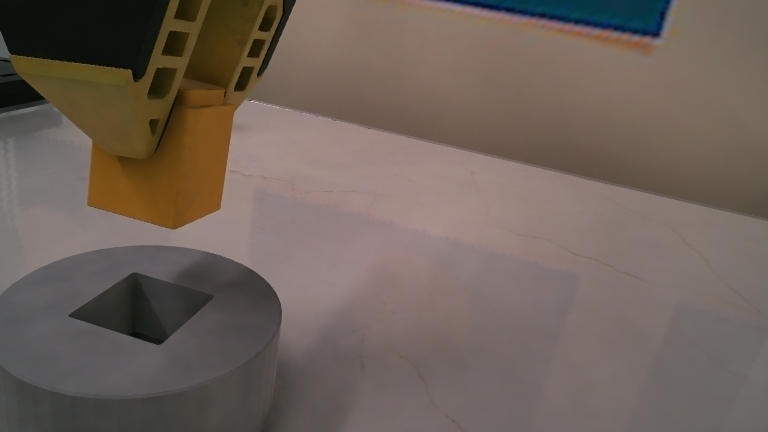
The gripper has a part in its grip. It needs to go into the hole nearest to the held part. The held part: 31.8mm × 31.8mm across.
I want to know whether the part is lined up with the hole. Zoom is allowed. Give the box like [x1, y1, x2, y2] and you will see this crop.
[0, 60, 360, 420]
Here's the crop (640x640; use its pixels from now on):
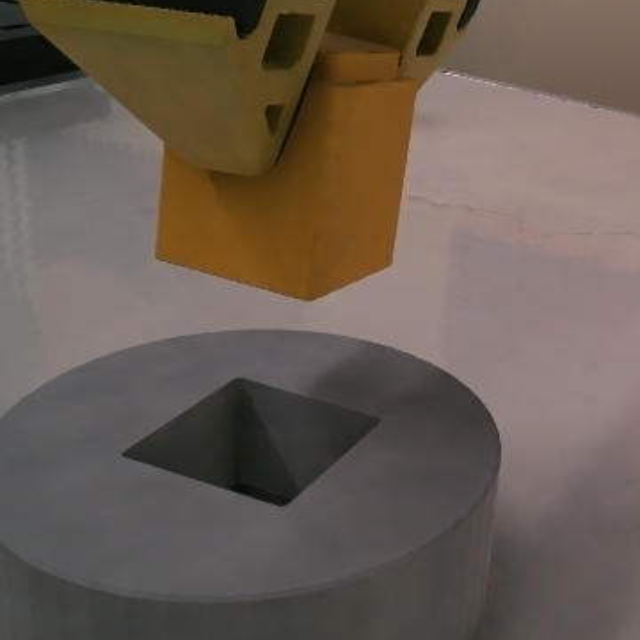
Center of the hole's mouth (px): (258, 436)
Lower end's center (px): (280, 261)
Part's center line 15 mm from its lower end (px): (288, 186)
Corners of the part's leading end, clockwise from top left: (150, 258), (254, 227), (393, 265), (310, 302)
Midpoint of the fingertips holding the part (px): (286, 180)
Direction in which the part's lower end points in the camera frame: [-0.21, 0.94, 0.26]
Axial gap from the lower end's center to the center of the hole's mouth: 29.1 mm
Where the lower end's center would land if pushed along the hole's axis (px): (278, 392)
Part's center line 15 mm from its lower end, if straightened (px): (281, 188)
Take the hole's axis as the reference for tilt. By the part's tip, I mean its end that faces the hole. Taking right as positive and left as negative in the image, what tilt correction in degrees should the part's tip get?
5°
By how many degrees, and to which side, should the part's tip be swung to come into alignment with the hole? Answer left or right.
5 degrees, right
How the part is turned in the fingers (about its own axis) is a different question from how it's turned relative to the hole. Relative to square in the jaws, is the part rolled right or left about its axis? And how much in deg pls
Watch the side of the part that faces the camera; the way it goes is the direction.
1 degree right
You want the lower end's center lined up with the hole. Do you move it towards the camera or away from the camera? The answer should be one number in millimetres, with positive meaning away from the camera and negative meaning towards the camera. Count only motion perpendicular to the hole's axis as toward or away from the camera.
-16.0
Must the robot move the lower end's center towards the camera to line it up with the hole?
Yes
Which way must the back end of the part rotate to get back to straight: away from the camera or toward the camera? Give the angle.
Toward the camera, 6°
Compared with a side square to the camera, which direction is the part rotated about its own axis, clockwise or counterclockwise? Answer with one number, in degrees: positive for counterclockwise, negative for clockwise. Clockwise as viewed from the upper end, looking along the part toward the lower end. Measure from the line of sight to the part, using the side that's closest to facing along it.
-30
